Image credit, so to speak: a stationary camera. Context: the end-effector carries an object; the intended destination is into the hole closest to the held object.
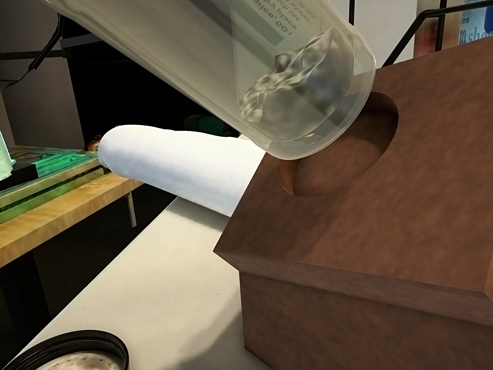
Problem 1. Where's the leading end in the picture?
(314, 99)
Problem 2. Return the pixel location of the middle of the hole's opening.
(332, 141)
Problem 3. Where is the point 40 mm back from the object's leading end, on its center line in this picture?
(227, 23)
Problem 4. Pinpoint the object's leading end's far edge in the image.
(290, 72)
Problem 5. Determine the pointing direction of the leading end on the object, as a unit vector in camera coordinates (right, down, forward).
[0.72, 0.41, 0.57]
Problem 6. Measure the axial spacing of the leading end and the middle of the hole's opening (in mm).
18 mm
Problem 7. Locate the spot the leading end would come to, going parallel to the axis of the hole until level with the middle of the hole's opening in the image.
(341, 133)
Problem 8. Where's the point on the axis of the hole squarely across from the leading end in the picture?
(304, 107)
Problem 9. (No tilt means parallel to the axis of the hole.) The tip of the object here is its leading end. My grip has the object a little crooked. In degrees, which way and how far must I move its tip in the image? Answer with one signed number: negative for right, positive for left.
9°
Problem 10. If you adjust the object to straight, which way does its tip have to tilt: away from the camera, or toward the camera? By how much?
Toward the camera, 8 degrees
